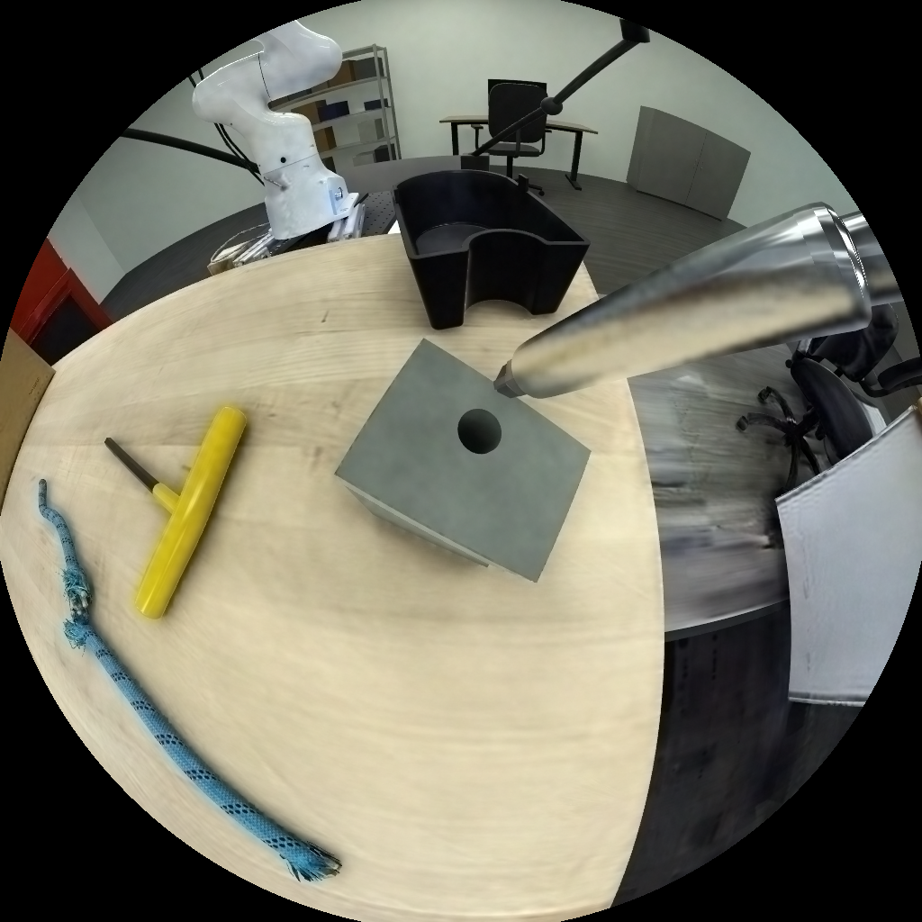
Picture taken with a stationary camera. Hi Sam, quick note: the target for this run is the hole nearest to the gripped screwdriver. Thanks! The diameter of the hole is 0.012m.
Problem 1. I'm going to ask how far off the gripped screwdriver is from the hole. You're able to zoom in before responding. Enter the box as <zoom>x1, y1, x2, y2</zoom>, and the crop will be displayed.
<zoom>350, 250, 580, 480</zoom>
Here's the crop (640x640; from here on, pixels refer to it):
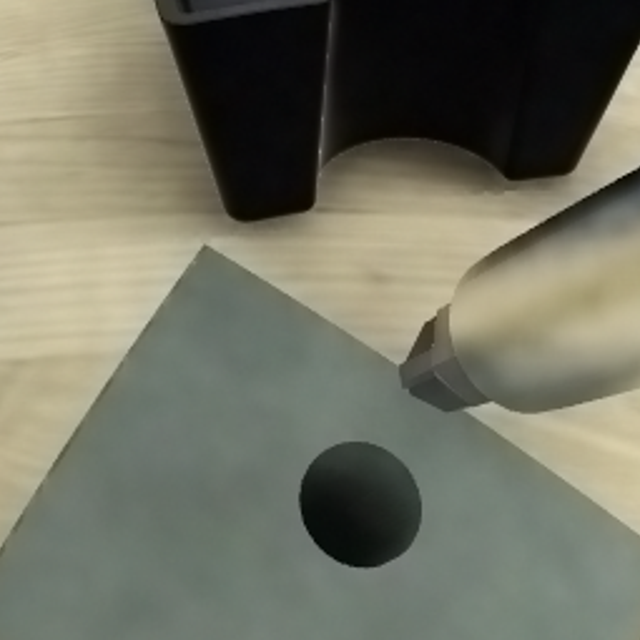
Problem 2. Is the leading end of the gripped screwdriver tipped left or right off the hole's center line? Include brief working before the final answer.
Leading end at (413, 378)
20 mm back along its center line: (576, 310)
If it were straight, that would be at (557, 255)
The difference has a component of 15.9 px right
At about 15.75 px/mm, that's 15.9 / 15.75 = 1.0 mm
Its back end leans asin(1.0 / 20) = 3° that way, so its leading end points left
Answer: left
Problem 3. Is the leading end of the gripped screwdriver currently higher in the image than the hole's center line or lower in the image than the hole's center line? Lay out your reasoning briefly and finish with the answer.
Leading end at (413, 378), hole at (362, 503)
Gap along the axis ≈ 19.0 mm
Pushed straight in, it lands at (331, 451)
Its miss has a component of 50.1 px up in the image
Scale that way ≈ 10.47 px/mm
Offset = 50.1 / 10.47 = 4.8 mm
Answer: higher
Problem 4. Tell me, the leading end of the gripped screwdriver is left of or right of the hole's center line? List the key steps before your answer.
Leading end at (413, 378), hole at (362, 503)
Gap along the axis ≈ 19.0 mm
Pushed straight in, it lands at (331, 451)
Its miss has a component of 30.4 px left
Scale that way ≈ 10.3 px/mm
Offset = 30.4 / 10.3 = 3.0 mm
Answer: left
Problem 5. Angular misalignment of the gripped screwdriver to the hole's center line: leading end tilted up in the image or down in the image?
up
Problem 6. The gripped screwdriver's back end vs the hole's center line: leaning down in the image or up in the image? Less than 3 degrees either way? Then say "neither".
down
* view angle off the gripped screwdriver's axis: 29 degrees
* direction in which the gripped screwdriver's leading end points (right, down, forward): [-0.34, -0.01, 0.94]
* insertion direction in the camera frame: [-0.29, 0.14, 0.95]
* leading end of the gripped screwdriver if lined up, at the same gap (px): (452, 445)
